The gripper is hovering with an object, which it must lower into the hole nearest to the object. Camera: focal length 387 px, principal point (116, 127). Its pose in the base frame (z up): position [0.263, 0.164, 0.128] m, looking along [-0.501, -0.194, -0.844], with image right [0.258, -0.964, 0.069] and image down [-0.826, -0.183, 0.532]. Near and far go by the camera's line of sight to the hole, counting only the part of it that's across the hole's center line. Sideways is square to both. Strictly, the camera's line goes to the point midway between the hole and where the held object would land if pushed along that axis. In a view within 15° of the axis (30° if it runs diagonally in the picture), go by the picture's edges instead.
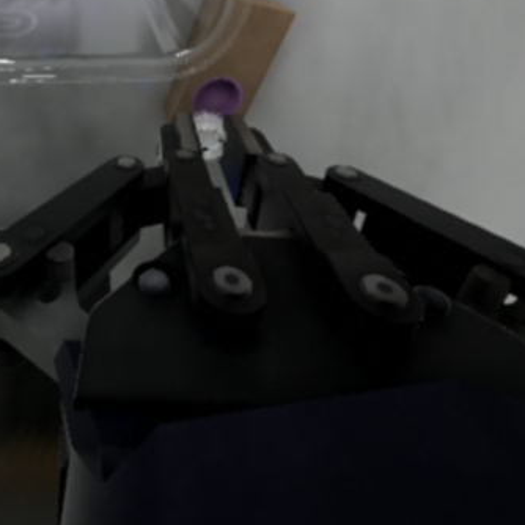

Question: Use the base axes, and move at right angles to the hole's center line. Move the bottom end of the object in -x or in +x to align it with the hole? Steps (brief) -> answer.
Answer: Move right ≈ 9.9 mm, along [0.72, -0.69, 0.00]
Move away from the camera ≈ 0.2 mm, along [-0.69, -0.72, 0.00]
x: 9.9 × 0.72 + 0.2 × -0.69 = 7.0 mm
Answer: +x
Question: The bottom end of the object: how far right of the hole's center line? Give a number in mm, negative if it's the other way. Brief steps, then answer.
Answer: Leading end at (205, 128), hole at (216, 100)
Gap along the axis ≈ 15.6 mm
Pushed straight in, it lands at (197, 110)
Its miss has a component of 21.9 px left
Scale that way ≈ 2.22 px/mm
Offset = 21.9 / 2.22 = 9.9 mm
Answer: -9.9
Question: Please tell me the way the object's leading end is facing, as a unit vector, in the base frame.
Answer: [0.11, -0.19, -0.98]
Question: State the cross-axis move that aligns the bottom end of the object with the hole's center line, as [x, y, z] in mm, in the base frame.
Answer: [7.0, -7.0, 0.0]
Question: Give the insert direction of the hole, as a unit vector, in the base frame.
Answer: [0.00, 0.00, -1.00]
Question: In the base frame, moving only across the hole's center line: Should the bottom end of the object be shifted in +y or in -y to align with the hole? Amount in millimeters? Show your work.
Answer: Move right ≈ 9.9 mm, along [0.72, -0.69, 0.00]
Move away from the camera ≈ 0.2 mm, along [-0.69, -0.72, 0.00]
y: 9.9 × -0.69 + 0.2 × -0.72 = -7.0 mm
Answer: -y, 7.0 mm
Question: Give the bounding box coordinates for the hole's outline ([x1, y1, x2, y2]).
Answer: [193, 79, 239, 119]
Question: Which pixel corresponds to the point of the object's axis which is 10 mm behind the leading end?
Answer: (207, 142)
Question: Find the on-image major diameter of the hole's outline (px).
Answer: 48 px
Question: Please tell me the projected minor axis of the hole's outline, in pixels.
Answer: 38 px
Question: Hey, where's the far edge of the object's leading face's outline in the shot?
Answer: (214, 144)
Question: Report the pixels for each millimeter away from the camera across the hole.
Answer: 1.8
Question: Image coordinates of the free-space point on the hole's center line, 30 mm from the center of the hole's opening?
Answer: (238, 136)
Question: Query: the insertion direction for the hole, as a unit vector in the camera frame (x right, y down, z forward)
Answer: [-0.07, -0.53, 0.84]
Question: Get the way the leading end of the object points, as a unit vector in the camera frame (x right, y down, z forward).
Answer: [0.14, -0.58, 0.80]
